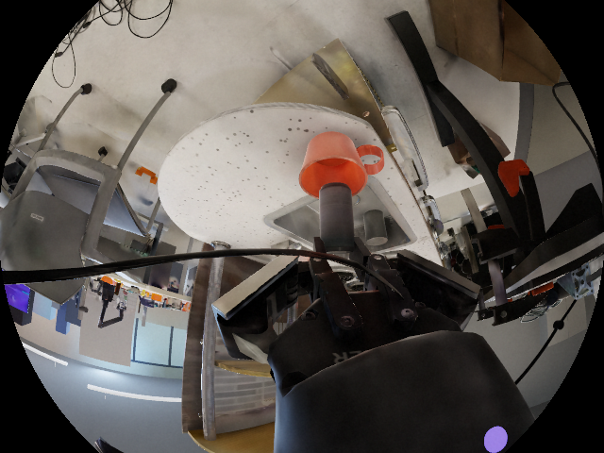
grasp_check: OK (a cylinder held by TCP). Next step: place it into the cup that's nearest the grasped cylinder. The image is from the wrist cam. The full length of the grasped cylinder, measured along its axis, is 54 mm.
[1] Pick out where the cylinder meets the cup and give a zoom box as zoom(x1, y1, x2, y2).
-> zoom(250, 110, 410, 270)
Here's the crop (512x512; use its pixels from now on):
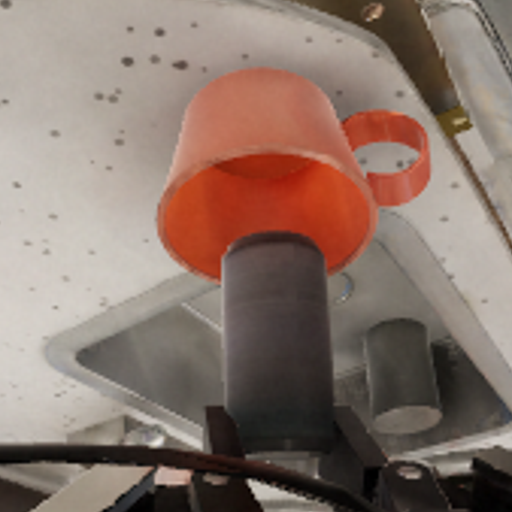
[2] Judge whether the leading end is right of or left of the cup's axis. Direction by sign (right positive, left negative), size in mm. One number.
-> 0.9
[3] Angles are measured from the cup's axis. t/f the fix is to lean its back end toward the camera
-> true
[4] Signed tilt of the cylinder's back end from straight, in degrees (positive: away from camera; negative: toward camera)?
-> +15°
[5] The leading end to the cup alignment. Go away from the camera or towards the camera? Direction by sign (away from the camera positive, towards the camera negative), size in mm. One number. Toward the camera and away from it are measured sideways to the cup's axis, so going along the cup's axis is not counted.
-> -4.2
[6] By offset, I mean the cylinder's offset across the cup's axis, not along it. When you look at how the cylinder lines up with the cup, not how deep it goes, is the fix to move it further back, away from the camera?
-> No
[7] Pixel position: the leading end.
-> [272, 249]
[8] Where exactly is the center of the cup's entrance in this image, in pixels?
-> [267, 228]
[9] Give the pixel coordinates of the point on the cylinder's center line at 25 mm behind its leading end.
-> [277, 340]
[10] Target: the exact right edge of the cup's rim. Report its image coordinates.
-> [369, 223]
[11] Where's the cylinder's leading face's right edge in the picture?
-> [319, 246]
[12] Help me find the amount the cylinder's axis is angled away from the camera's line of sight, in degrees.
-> 67
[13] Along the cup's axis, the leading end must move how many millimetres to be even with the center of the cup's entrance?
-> 3.7 mm
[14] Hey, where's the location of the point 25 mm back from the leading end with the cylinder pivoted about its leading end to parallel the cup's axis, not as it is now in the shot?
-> [277, 330]
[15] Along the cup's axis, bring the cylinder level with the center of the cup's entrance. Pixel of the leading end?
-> [271, 238]
